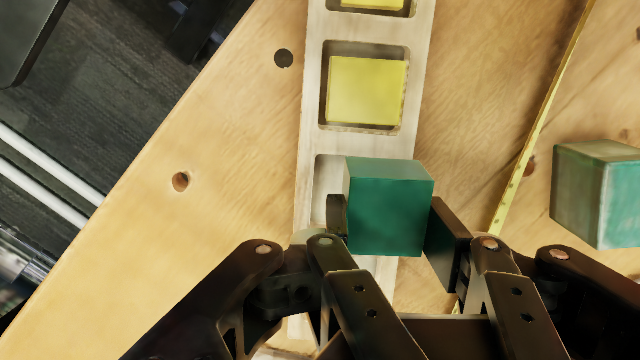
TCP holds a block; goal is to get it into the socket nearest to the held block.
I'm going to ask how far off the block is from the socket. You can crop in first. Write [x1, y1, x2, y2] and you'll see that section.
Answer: [250, 20, 490, 260]
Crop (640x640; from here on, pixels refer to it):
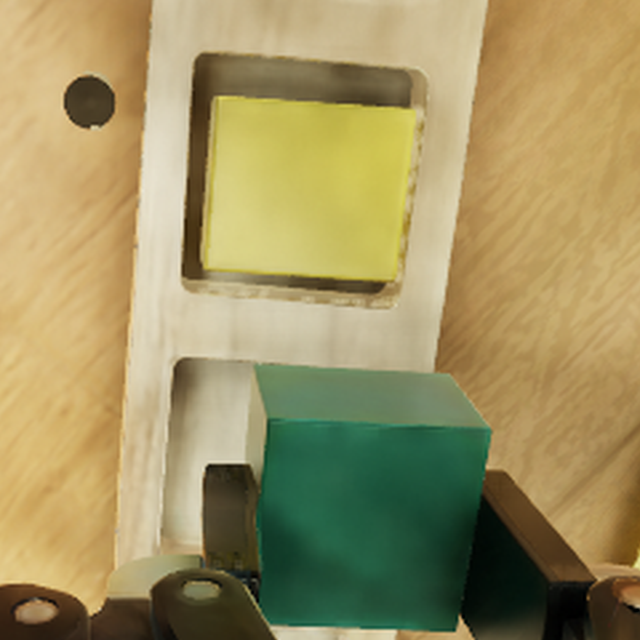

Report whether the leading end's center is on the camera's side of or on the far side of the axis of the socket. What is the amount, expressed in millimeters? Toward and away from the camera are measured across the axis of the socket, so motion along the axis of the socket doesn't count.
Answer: camera's side, 2 mm

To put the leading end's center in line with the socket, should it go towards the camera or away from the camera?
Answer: away

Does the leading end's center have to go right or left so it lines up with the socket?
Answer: left

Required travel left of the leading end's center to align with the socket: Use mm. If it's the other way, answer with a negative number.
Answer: 12

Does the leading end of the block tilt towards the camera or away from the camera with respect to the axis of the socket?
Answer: towards

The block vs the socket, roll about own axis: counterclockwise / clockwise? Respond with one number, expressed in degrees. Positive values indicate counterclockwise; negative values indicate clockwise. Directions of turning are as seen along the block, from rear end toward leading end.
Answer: 1.4
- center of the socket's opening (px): (270, 471)
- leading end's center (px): (340, 463)
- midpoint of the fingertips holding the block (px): (349, 514)
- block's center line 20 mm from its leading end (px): (362, 520)
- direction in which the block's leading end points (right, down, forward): [-0.03, -0.38, 0.92]
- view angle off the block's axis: 26.4°
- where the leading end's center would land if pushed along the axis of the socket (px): (329, 438)
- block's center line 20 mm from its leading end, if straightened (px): (358, 506)
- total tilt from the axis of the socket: 6.6°
